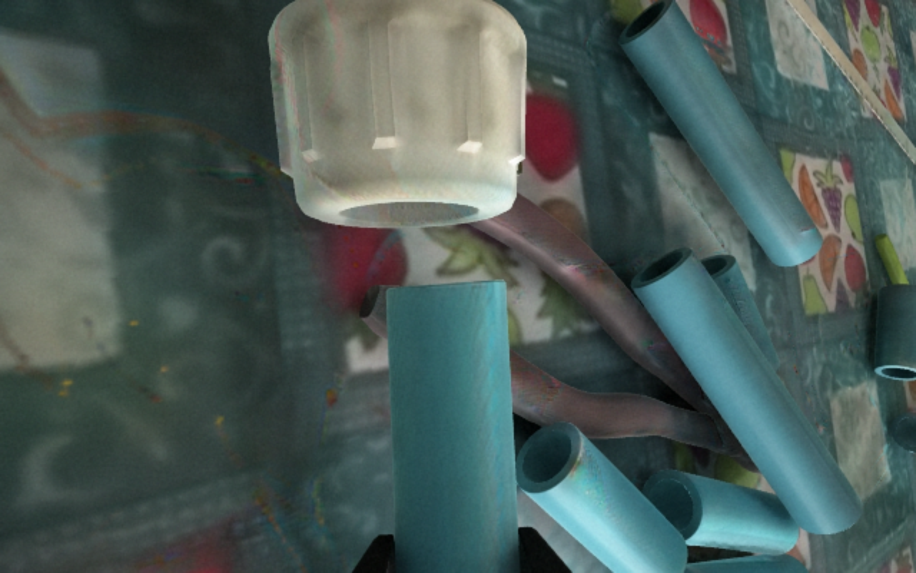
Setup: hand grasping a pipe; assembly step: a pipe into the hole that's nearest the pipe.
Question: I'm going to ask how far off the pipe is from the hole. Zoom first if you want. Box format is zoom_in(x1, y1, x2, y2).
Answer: zoom_in(220, 100, 690, 570)
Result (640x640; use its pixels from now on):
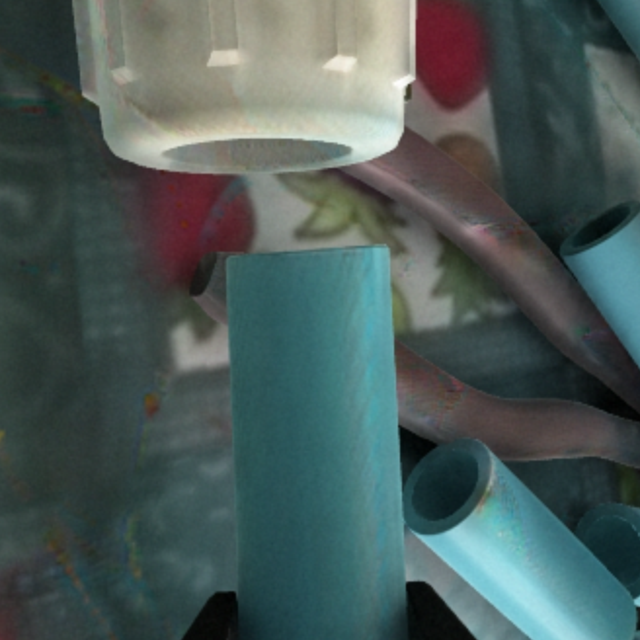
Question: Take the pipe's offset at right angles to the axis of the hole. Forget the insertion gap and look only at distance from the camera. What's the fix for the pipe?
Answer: Move it toward the camera.
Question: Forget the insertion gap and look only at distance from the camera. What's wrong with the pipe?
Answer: Too far from the camera.
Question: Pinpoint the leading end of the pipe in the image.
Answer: x=307, y=246
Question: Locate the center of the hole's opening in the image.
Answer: x=257, y=155
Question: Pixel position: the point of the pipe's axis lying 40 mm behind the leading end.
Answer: x=320, y=563
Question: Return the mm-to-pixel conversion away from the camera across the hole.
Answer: 1.4
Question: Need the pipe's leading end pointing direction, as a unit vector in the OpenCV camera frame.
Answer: [-0.04, -1.00, 0.05]
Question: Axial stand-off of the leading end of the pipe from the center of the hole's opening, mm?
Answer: 10.9 mm
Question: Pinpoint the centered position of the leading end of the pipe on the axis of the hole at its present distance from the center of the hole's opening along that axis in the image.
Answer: x=261, y=246
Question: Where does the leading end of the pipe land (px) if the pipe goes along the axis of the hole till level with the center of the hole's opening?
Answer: x=303, y=162
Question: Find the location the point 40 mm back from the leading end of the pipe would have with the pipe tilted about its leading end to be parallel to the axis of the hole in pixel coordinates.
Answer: x=320, y=562
